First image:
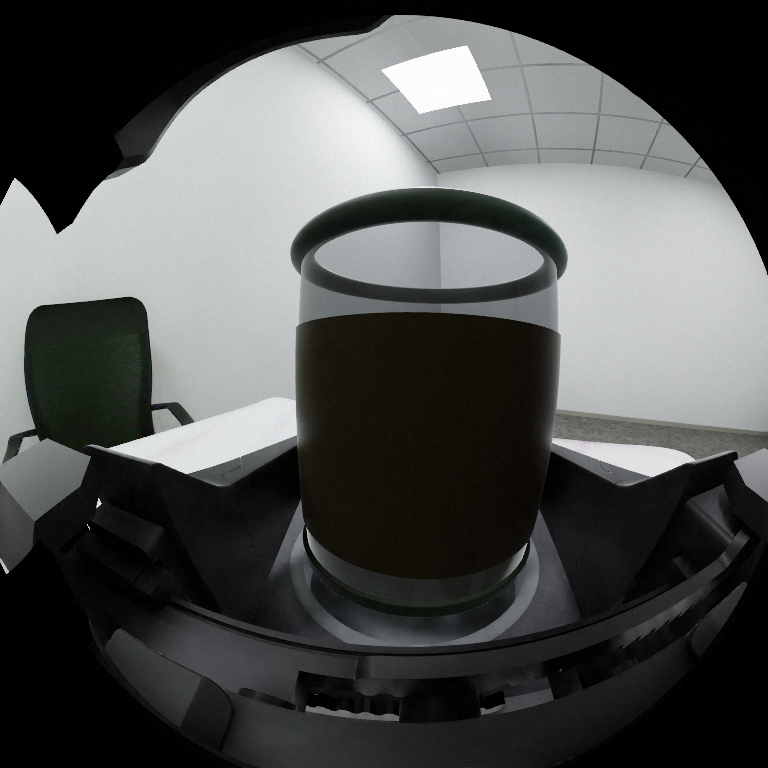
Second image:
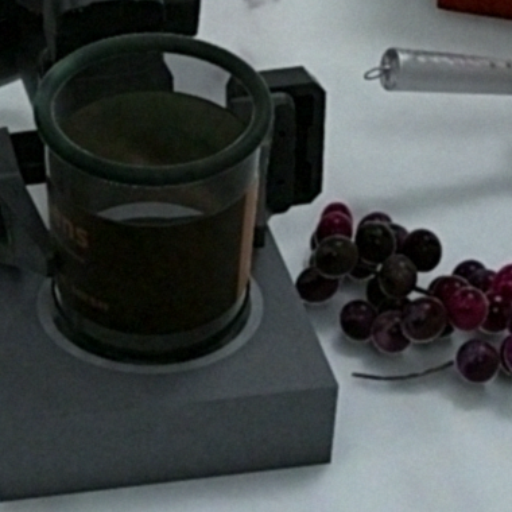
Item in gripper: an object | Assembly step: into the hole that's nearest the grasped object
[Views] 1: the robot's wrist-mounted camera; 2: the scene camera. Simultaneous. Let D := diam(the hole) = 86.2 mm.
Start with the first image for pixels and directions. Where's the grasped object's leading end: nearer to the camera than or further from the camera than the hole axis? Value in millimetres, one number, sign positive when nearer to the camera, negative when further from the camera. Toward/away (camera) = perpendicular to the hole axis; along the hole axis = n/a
-0.4
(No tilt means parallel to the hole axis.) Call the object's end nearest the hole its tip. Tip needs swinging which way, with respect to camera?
Away from the camera.
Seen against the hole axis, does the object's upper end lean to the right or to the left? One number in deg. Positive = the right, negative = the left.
0.9
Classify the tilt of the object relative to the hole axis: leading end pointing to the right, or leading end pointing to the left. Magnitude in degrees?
0.9° left
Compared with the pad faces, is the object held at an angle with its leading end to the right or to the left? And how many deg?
0.6° left
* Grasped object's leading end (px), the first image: [416, 536]
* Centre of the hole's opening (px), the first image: [416, 548]
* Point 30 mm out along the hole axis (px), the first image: [420, 485]
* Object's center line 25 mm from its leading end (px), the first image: [421, 477]
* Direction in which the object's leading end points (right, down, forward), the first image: [-0.03, 1.00, 0.07]
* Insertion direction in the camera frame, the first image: [0.01, 0.98, 0.20]
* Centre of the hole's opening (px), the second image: [149, 301]
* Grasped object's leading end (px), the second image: [150, 290]
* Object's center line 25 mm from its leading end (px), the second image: [151, 246]
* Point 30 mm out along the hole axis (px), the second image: [150, 243]
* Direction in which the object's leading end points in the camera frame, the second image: [0.02, 0.72, 0.70]
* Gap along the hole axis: 6.3 mm
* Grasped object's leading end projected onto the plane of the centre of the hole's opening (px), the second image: [150, 302]
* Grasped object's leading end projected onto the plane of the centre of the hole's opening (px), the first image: [416, 548]
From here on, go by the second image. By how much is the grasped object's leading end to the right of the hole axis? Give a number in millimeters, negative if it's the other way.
0.2
